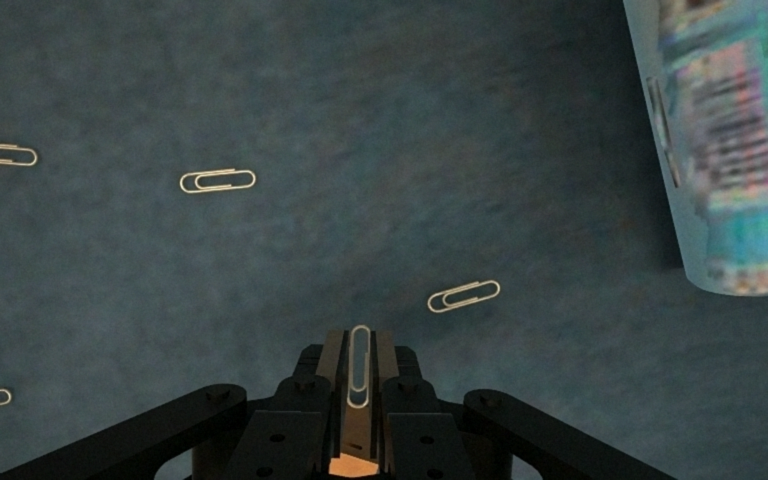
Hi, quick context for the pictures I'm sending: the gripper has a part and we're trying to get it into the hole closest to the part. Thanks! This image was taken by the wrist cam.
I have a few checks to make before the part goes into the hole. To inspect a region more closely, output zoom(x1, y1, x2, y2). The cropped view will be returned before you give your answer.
zoom(290, 310, 460, 480)
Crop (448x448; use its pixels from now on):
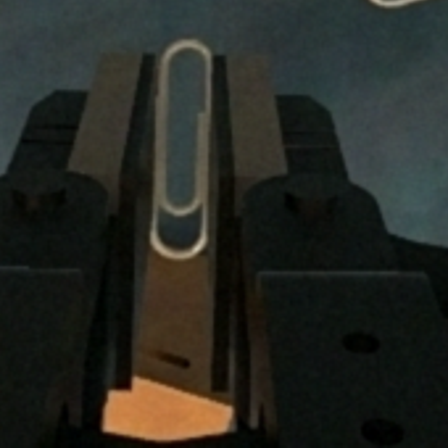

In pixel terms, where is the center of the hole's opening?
(158, 354)

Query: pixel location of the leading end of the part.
(178, 259)

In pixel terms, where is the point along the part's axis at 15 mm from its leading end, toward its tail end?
(181, 146)

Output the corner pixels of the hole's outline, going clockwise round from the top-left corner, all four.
(126, 339), (191, 360), (189, 369), (124, 349)

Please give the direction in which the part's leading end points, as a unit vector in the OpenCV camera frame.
[-0.04, 0.98, 0.17]

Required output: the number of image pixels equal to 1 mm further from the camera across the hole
4.3

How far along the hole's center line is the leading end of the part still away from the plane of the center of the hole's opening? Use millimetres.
16.1 mm

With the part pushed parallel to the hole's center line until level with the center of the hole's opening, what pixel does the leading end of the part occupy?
(139, 372)

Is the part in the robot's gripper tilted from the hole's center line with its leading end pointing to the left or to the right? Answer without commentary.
right

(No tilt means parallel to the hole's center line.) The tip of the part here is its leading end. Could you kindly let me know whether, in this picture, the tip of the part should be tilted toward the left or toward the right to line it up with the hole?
The tip should be tilted toward the left.

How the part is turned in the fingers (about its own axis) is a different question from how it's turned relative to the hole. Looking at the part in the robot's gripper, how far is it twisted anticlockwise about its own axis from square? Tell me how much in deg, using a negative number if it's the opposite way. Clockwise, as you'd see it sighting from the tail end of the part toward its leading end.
+0.1

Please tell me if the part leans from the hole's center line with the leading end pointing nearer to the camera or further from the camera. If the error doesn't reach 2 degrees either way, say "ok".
further

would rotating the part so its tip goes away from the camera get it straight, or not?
no

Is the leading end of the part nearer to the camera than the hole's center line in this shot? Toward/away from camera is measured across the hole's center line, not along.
yes

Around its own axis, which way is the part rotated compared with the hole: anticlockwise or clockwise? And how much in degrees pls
3.6 degrees anticlockwise

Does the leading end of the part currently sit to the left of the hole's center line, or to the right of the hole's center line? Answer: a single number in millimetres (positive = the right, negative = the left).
-1.5

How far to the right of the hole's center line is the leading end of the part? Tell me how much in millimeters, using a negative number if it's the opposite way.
-1.5

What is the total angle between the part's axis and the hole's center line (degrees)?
16.0
